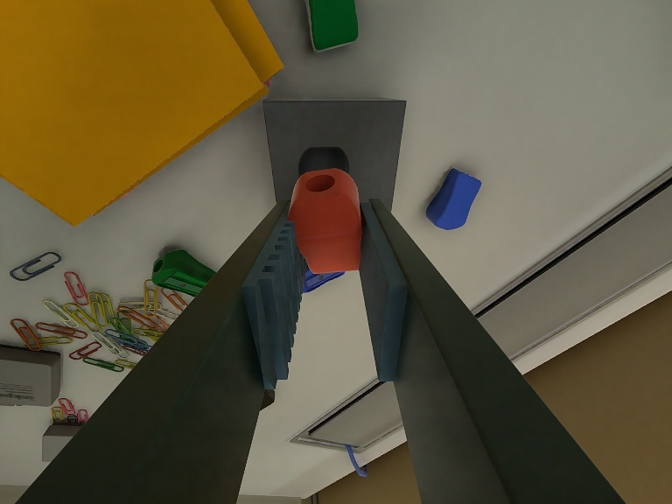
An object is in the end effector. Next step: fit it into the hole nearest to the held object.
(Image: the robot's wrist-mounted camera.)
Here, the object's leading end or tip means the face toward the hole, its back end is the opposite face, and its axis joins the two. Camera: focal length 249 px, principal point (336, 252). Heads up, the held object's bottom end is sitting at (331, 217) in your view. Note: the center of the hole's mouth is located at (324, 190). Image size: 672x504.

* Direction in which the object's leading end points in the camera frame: [0.01, -0.74, 0.68]
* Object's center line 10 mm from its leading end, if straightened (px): (335, 231)
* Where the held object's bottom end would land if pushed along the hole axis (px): (320, 184)
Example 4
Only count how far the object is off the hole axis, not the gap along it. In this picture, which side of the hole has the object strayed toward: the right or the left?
It has strayed toward the left.
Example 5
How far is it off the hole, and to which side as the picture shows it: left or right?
0.8 mm to the left
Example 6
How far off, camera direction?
3.5 mm too close to the camera.
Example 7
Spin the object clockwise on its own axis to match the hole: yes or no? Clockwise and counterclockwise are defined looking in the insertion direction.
Yes
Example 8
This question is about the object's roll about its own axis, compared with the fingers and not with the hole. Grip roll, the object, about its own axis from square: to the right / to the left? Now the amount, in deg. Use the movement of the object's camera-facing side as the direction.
Left, 8°
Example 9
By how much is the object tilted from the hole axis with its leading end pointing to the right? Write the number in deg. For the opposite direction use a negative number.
13
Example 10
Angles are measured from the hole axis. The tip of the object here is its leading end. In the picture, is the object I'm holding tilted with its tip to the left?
No
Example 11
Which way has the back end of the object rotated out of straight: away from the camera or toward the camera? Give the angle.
Away from the camera, 11°
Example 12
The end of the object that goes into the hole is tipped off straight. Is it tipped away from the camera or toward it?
toward
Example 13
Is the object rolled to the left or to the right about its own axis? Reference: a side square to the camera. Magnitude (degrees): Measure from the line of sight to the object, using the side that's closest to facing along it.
Left, 11°
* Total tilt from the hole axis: 17°
